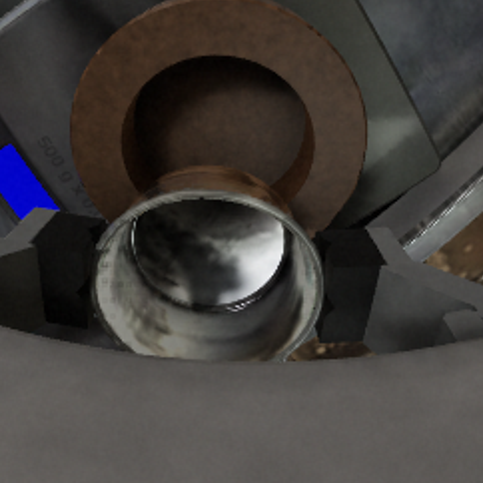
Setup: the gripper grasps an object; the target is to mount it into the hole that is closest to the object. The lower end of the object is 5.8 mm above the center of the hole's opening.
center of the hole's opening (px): (217, 150)
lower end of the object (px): (209, 243)
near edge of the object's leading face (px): (215, 163)
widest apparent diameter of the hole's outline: 194 px
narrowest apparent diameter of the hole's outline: 174 px
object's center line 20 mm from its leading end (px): (206, 287)
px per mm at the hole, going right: 4.6
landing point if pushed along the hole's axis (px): (210, 229)
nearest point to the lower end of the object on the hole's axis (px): (216, 161)
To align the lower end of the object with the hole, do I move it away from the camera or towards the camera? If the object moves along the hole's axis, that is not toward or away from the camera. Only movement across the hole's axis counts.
towards
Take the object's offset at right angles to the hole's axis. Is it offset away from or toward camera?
Away
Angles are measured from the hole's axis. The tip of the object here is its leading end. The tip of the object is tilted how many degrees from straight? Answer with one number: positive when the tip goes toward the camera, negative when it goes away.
-10°
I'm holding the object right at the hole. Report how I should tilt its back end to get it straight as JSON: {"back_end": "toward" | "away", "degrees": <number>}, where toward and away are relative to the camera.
{"back_end": "away", "degrees": 10}
